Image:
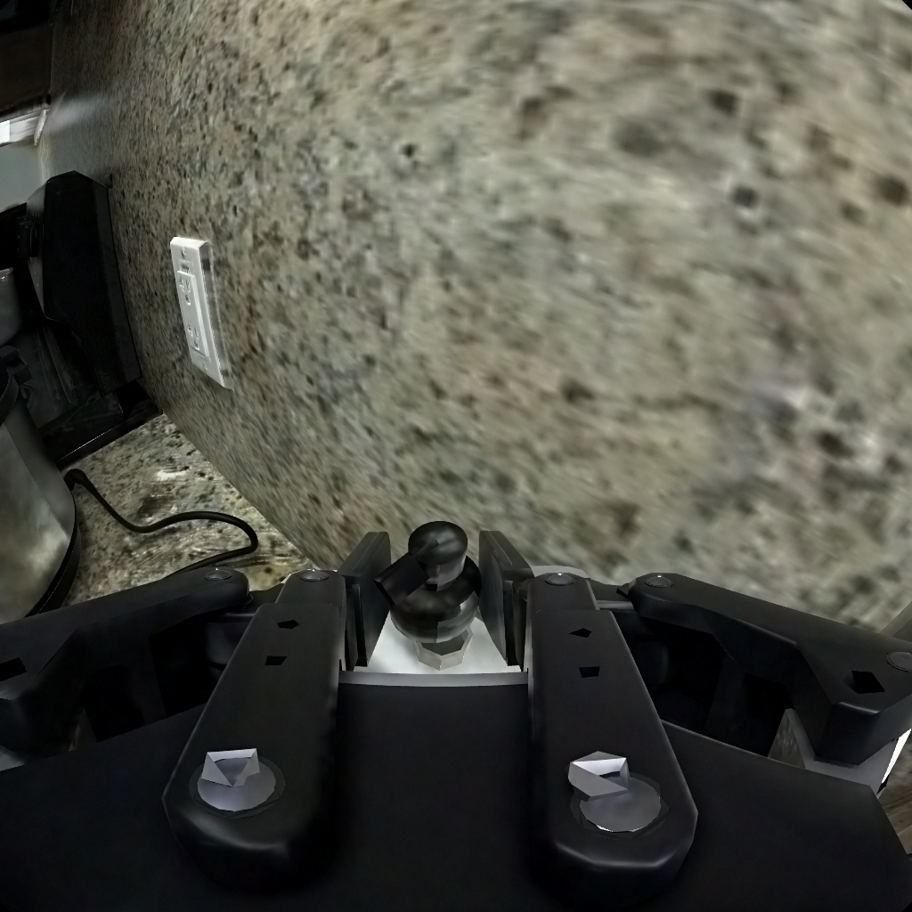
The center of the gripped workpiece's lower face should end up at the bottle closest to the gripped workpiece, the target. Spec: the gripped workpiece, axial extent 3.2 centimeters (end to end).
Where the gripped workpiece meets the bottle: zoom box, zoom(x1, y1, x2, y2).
zoom(360, 510, 550, 700)
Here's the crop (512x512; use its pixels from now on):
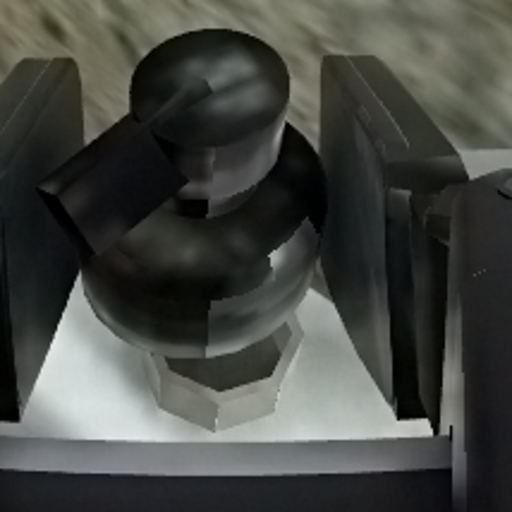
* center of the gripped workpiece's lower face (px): (198, 260)
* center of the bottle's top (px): (221, 329)
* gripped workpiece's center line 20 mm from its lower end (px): (205, 153)
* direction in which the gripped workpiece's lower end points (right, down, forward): [-0.07, 0.77, 0.64]
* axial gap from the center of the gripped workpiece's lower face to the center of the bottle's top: 19.1 mm
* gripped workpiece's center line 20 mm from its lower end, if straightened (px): (209, 152)
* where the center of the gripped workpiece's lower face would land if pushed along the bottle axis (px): (190, 340)

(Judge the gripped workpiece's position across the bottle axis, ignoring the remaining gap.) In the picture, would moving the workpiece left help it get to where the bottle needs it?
No

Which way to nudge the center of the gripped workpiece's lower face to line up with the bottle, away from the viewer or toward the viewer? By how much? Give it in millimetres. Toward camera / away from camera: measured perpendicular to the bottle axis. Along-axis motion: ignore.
2.0 mm away

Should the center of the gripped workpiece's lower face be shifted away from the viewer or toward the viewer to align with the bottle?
away
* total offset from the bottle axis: 4.1 mm
